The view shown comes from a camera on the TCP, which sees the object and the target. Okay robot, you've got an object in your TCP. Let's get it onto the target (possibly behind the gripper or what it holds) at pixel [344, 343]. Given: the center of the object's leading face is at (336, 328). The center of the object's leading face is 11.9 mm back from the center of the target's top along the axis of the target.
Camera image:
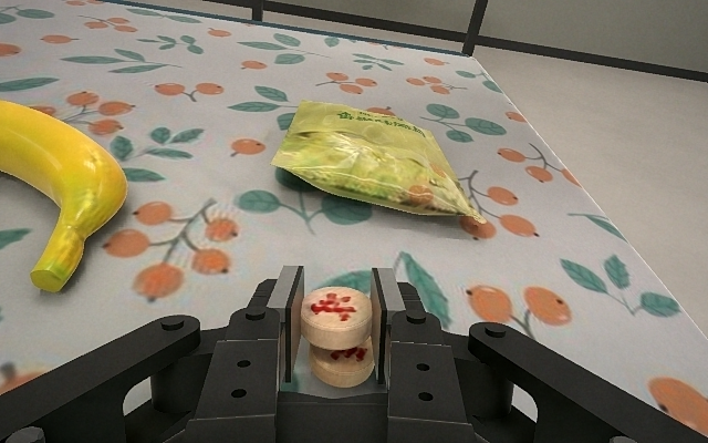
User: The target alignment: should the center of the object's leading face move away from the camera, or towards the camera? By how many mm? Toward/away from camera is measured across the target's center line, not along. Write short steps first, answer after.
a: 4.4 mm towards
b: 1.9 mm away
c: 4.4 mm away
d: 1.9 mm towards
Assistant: Bottom at (336, 328), target at (344, 343)
Gap along the axis ≈ 11.9 mm
Pushed straight on, it lands at (331, 351)
Its miss has a component of 9.7 px towards the camera
Scale that way ≈ 2.22 px/mm
Offset = 9.7 / 2.22 = 4.4 mm
=> c

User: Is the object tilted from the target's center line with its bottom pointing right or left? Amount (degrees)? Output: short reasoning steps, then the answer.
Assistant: Bottom at (336, 328)
10 mm back along its center line: (336, 303)
If it were straight, that would be at (340, 307)
The difference has a component of 4.2 px left
At about 3.05 px/mm, that's 4.2 / 3.05 = 1.4 mm
Its top leans asin(1.4 / 10) = 8° that way, so its bottom points right
=> Right, 8°

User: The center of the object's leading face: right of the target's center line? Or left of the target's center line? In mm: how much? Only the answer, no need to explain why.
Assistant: Left, 3.8 mm

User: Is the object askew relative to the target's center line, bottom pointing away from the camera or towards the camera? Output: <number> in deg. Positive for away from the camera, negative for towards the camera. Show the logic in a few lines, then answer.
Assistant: If it were straight, the object would be seen about 42° from end-on
It's seen about 53° from end-on
Its top leans 53 - 42 = 11° away from the camera, so its bottom points towards the camera
=> -11
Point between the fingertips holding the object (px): (337, 301)
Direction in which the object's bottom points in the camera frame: [-0.03, 0.91, 0.41]
